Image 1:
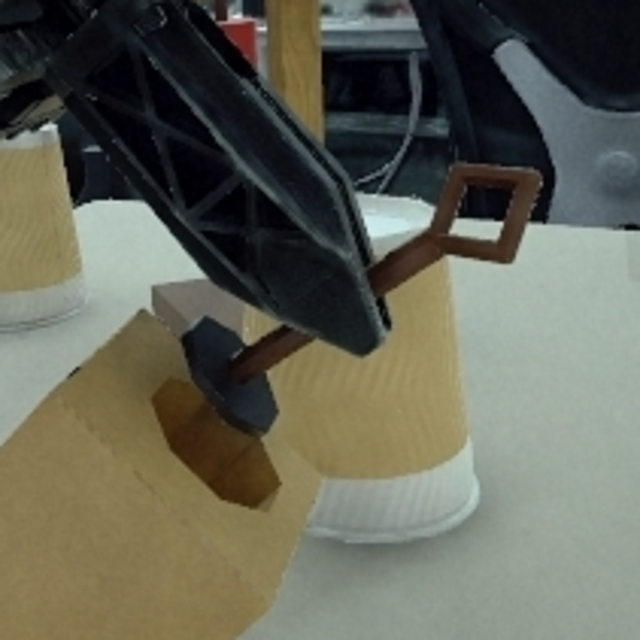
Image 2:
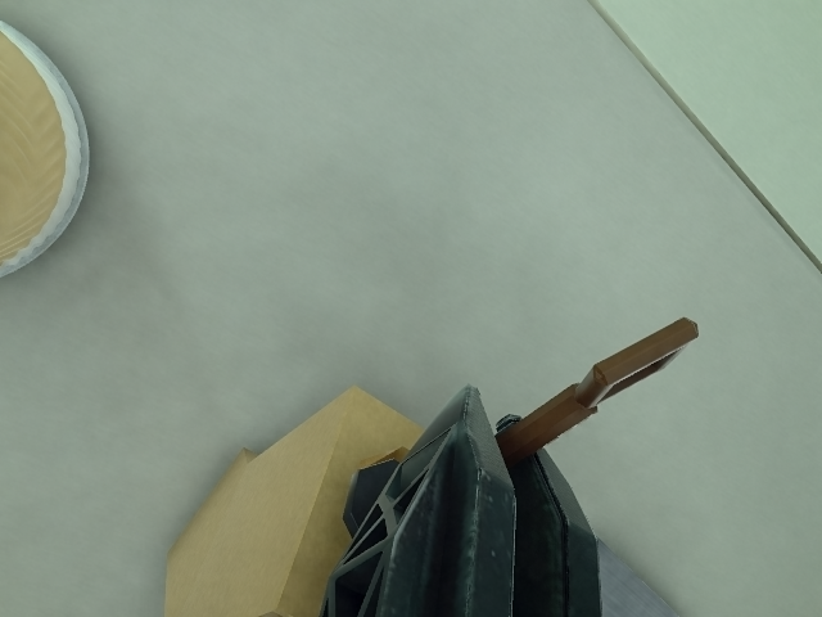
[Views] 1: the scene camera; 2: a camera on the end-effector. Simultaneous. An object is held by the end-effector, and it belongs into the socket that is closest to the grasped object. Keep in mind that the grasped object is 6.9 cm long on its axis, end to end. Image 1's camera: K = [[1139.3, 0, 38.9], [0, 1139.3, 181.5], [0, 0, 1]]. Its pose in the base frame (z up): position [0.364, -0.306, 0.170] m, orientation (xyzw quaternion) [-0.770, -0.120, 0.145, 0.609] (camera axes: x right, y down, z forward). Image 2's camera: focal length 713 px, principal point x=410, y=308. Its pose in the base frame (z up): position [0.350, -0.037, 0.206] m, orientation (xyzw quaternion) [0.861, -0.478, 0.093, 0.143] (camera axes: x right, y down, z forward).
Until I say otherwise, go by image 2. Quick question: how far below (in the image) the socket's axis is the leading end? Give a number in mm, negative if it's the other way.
0.1
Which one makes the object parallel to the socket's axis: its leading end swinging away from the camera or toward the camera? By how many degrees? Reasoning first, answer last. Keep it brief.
Leading end at x=396, y=525
50 mm back along its center line: x=591, y=394
If it were straight, that would be at x=588, y=439
The difference has a component of 27.3 px away from the camera
At about 3.91 px/mm, that's 27.3 / 3.91 = 7.0 mm
Its rear end leans asin(7.0 / 50) = 8° that way, so its leading end points toward the camera
So: 8° away
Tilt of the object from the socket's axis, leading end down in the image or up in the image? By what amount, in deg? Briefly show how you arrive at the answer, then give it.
Leading end at x=396, y=525
50 mm back along its center line: x=591, y=394
If it were straight, that would be at x=588, y=439
The difference has a component of 41.3 px up in the image
At about 6.84 px/mm, that's 41.3 / 6.84 = 6.0 mm
Its rear end leans asin(6.0 / 50) = 7° that way, so its leading end points down in the image
So: 7° down
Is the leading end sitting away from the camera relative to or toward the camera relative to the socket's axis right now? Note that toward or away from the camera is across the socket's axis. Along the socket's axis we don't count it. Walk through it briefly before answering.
Image 2: leading end at x=396, y=525, socket at x=409, y=519
Image 1: leading end at x=224, y=379, socket at x=216, y=442
Let g be the gap along the axis, d the offset away from image 2's camera, and s the offset downward in image 2
s ≈ 0.1 mm
In image 2 it looks -2.7 mm out along the axis: 0.62 g + 0.78 d = -2.7
In image 1 it looks 9.4 mm out along the axis: 0.89 g - 0.29 d - 0.36 s = 9.4
Solving: g = 7.5 mm, d = -9.4 mm
So: toward
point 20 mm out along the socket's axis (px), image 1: x=286, y=374
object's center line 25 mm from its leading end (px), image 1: x=327, y=312
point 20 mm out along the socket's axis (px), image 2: x=469, y=492
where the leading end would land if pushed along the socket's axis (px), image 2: x=375, y=535
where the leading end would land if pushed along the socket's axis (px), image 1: x=200, y=404
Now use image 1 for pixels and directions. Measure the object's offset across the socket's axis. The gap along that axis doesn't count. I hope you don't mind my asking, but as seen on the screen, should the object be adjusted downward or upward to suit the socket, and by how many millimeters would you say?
Downward, 7.3 mm
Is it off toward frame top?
Yes
